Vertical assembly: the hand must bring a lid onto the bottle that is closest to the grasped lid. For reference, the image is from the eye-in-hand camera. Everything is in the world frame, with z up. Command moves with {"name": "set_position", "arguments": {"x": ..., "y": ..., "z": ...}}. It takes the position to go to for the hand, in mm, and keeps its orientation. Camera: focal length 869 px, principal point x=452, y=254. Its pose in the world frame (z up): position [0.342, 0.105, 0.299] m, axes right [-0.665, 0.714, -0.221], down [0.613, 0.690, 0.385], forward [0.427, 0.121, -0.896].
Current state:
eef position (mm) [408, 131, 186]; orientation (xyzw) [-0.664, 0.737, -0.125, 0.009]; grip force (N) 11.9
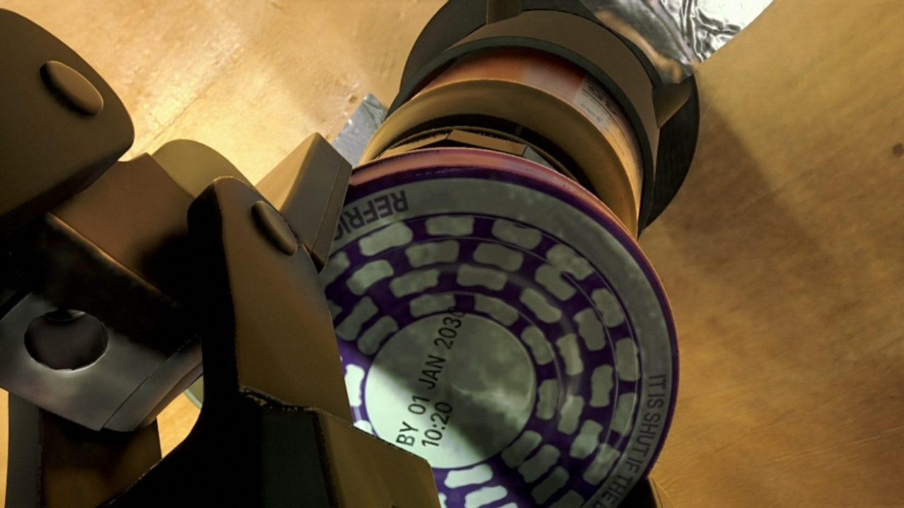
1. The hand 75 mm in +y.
{"name": "set_position", "arguments": {"x": 408, "y": 206, "z": 186}}

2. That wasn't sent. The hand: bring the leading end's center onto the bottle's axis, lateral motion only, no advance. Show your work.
Now at [408, 131, 186]
Move by [14, 0, 0]
x: 408 + 14 = 422
y: 131 + 0 = 131
z: 186 + 0 = 186
Answer: {"name": "set_position", "arguments": {"x": 422, "y": 131, "z": 186}}
